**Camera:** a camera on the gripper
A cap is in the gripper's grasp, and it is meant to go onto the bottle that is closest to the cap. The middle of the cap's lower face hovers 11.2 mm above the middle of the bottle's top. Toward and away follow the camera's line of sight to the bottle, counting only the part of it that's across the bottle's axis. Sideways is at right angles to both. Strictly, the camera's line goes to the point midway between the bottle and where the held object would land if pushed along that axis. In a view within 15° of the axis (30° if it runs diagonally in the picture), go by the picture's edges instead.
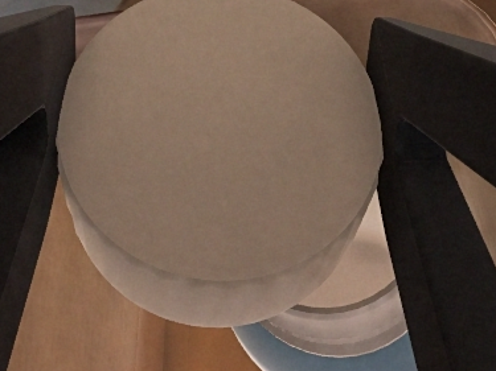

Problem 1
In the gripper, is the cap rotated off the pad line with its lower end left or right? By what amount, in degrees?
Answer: 0°
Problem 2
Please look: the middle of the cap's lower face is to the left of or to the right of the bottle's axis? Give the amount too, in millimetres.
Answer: left, 11 mm
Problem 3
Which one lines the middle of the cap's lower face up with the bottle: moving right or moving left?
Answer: right
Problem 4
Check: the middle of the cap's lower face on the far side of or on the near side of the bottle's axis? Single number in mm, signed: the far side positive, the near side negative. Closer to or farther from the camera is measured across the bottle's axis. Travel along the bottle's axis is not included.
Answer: 6
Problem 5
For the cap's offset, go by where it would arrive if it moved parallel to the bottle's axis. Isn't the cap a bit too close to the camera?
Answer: No
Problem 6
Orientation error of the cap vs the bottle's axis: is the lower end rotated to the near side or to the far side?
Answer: near side
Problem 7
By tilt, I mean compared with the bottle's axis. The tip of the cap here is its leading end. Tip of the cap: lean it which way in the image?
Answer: Right
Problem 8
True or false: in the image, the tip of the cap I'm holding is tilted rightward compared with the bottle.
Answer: False
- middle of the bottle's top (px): (317,181)
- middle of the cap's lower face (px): (217,157)
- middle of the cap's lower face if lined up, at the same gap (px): (308,155)
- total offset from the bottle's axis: 13 mm
